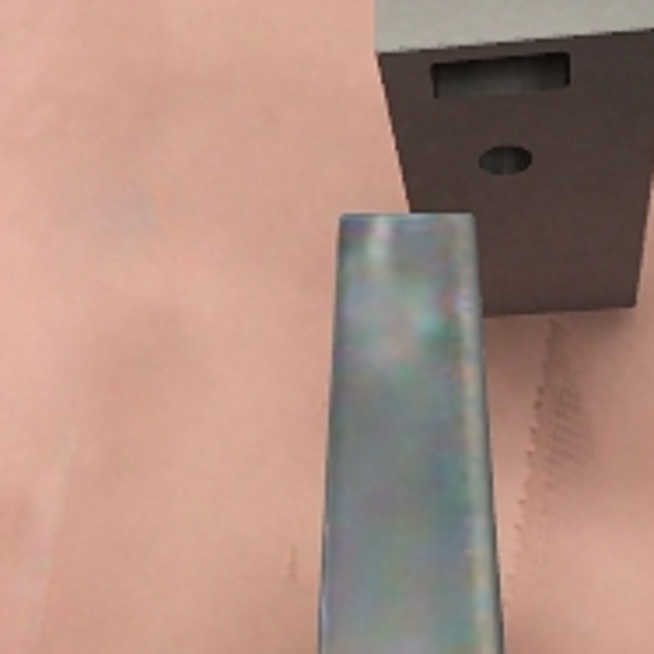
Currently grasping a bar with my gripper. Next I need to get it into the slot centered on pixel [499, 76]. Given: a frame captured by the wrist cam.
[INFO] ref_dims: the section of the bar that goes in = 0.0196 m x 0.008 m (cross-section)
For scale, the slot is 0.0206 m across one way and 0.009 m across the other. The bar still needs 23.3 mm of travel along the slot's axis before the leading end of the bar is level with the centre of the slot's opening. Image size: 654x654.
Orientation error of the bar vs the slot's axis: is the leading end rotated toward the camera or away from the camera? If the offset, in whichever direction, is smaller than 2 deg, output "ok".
Away
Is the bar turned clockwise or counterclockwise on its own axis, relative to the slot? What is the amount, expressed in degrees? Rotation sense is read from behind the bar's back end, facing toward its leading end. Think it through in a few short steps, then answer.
Across its leading end, its midline runs from [338, 231] to [474, 230]
Matched to the slot, that would run from [339, 237] to [474, 224]
So it's rolled about 7° clockwise
Final answer: Clockwise, 7 deg
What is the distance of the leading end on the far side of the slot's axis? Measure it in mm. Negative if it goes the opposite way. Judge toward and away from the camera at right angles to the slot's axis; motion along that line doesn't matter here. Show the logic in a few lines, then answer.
Leading end at [406, 231], slot at [499, 76]
Gap along the axis ≈ 23.3 mm
Pushed straight in, it lands at [404, 96]
Its miss has a component of 15.3 px away from the camera
Scale that way ≈ 4.06 px/mm
Offset = 15.3 / 4.06 = 3.8 mm
Final answer: +3.8
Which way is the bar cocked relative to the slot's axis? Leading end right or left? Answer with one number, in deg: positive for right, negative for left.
-1
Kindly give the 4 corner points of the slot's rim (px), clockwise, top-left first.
[427, 63], [570, 50], [569, 88], [433, 100]
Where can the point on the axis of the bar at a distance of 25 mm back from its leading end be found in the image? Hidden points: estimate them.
[407, 355]
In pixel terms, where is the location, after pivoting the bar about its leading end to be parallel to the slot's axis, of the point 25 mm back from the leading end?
[409, 391]
